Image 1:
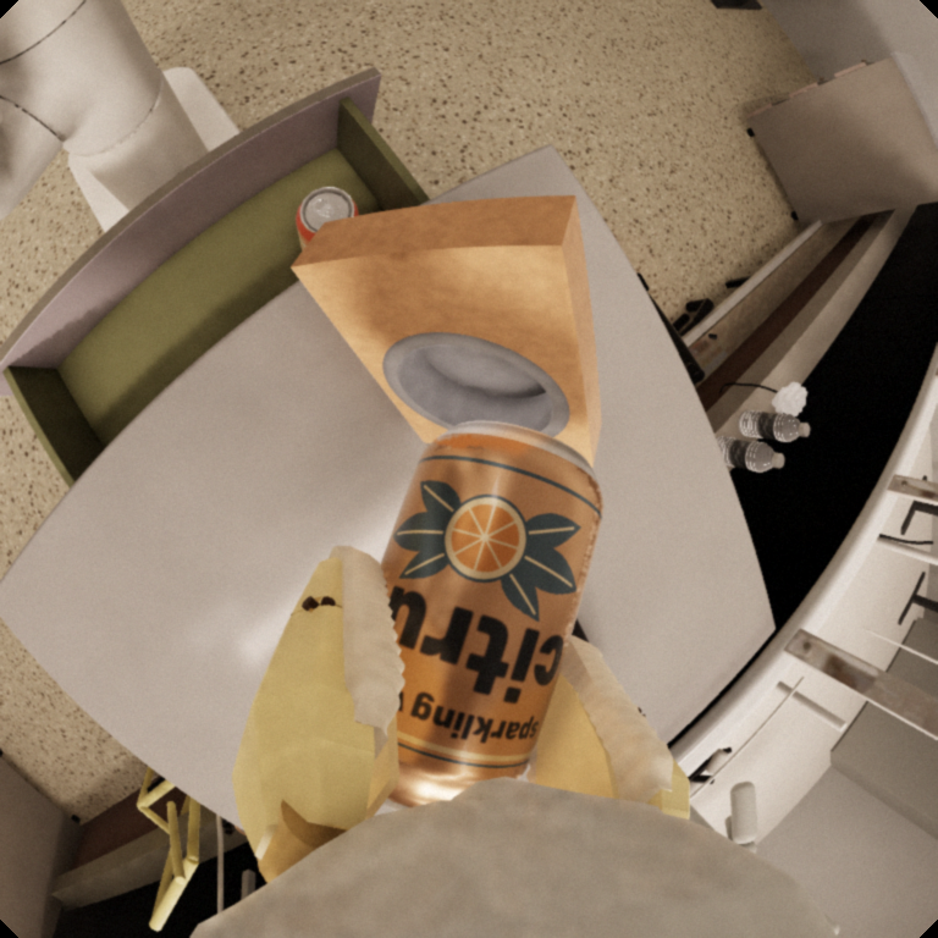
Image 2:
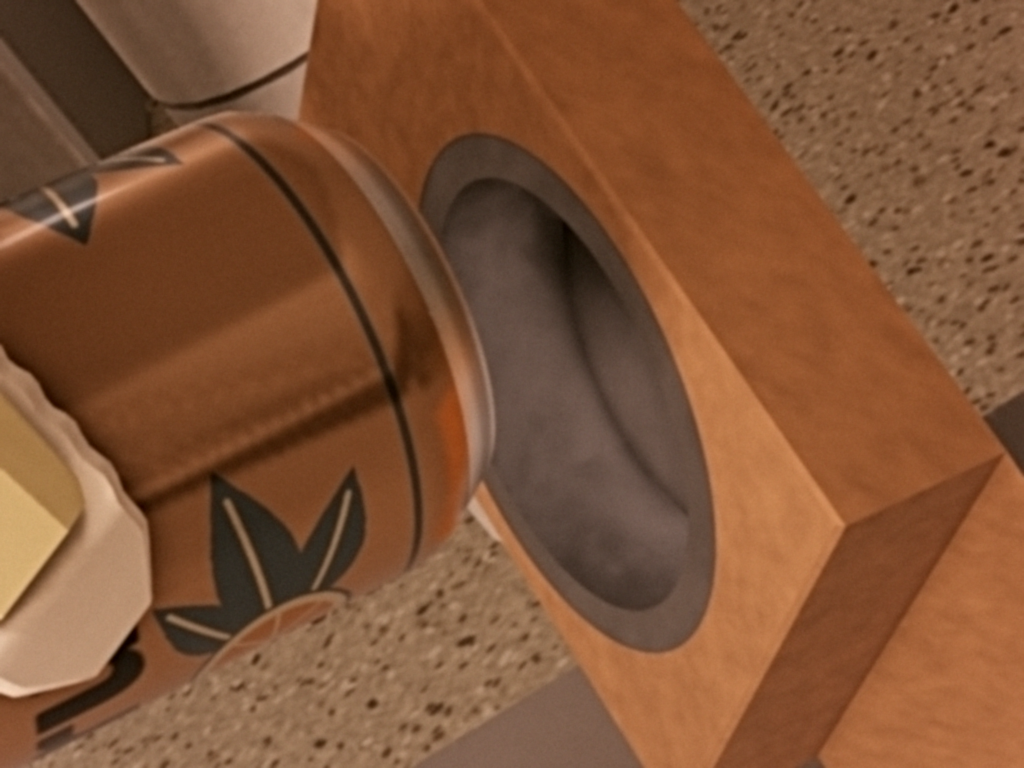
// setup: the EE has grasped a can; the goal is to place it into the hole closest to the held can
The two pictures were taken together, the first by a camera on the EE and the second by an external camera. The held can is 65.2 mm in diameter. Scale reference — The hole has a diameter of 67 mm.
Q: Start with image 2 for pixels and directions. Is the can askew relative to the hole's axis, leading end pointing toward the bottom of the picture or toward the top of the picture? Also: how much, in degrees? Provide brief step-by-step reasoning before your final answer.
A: Leading end at (389, 308)
30 mm back along its center line: (192, 398)
If it were straight, that would be at (187, 387)
The difference has a component of 12.3 px toward the bottom of the picture
At about 7.75 px/mm, that's 12.3 / 7.75 = 1.6 mm
Its rear end leans asin(1.6 / 30) = 3° that way, so its leading end points toward the top of the picture
Final answer: 3° up

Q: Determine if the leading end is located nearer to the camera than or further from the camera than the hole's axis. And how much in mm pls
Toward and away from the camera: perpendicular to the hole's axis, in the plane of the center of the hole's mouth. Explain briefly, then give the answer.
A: Image 2: leading end at (389, 308), hole at (556, 396)
Image 1: leading end at (519, 457), hole at (473, 396)
Let g be the gap along the axis, d the offset away from image 2's camera, and s the offset downward in image 2
s ≈ -20.2 mm
In image 2 it looks 16.1 mm out along the axis: 0.91 g + 0.4 d + 0.01 s = 16.1
In image 1 it looks 22.2 mm across the axis (right is positive): -1.0 d + 0.01 s = 22.2
Solving: g = 27.8 mm, d = -22.4 mm
Final answer: 22.4 mm nearer
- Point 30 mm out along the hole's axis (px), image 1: (450, 461)
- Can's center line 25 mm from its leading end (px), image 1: (499, 524)
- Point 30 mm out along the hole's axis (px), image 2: (376, 472)
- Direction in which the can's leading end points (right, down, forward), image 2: [0.83, -0.40, 0.39]
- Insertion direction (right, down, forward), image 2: [0.85, -0.35, 0.39]
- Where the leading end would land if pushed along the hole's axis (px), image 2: (564, 239)
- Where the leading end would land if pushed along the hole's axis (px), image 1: (537, 392)
